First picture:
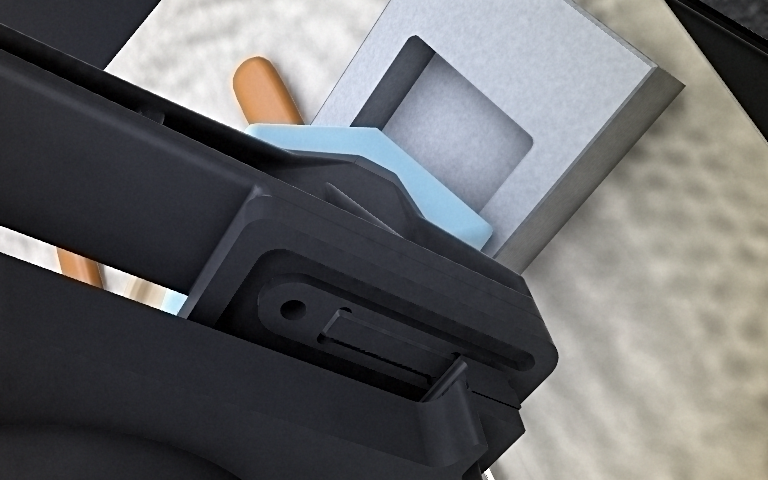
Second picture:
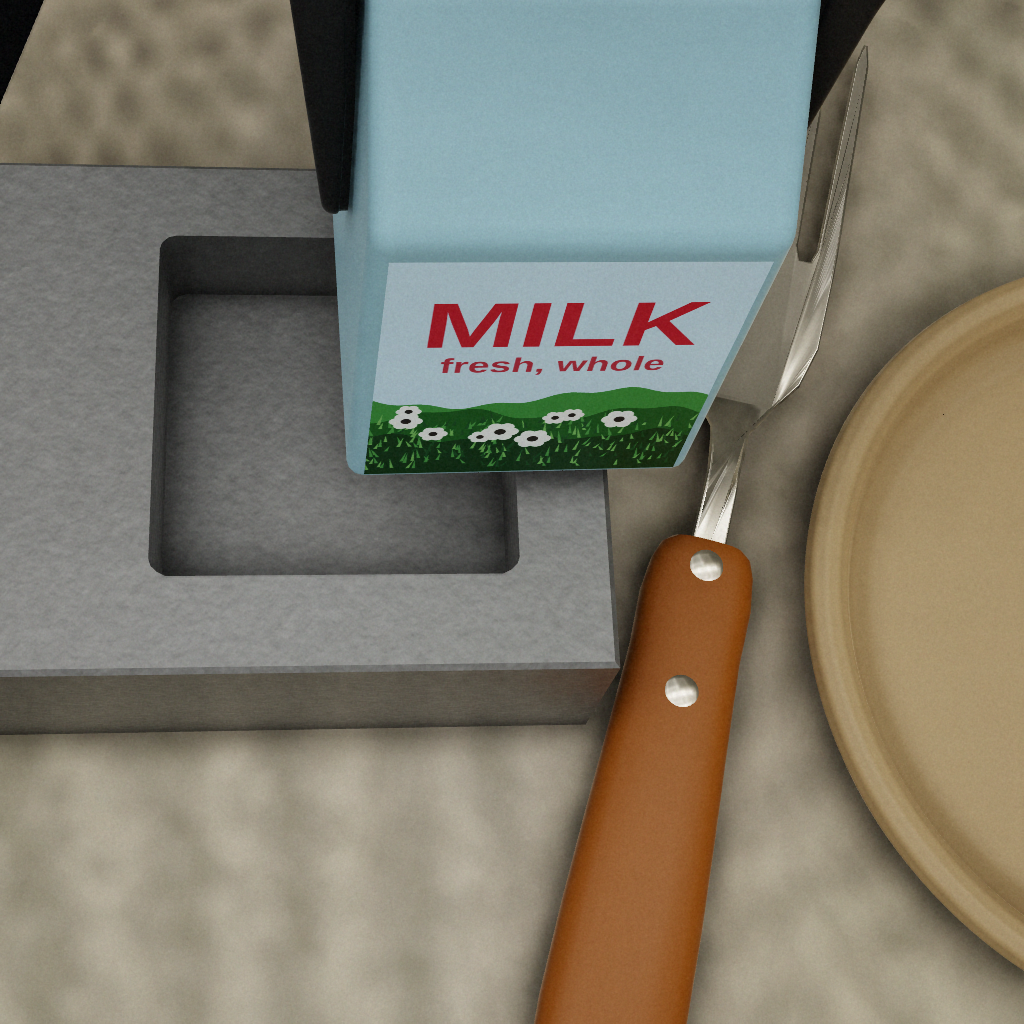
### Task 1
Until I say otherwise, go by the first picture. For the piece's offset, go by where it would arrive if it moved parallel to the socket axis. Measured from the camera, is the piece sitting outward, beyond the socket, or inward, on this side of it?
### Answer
Outward
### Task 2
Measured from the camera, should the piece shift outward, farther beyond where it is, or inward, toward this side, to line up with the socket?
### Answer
Inward
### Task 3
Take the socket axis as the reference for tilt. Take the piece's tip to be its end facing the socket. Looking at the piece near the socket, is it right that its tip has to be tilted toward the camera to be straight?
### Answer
Yes
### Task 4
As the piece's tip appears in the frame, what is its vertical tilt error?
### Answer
Tip tilted up
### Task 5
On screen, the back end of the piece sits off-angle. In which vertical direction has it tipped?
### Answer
Down
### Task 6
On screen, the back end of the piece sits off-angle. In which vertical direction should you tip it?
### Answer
Up
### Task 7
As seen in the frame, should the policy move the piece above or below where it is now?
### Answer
Above
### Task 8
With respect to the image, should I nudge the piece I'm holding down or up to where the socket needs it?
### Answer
up
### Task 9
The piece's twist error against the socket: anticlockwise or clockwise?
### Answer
The twist error is anticlockwise.
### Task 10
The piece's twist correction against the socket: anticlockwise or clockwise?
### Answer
The twist correction is clockwise.
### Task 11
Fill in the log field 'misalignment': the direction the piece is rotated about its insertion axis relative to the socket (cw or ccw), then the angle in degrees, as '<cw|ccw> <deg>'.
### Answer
ccw 2
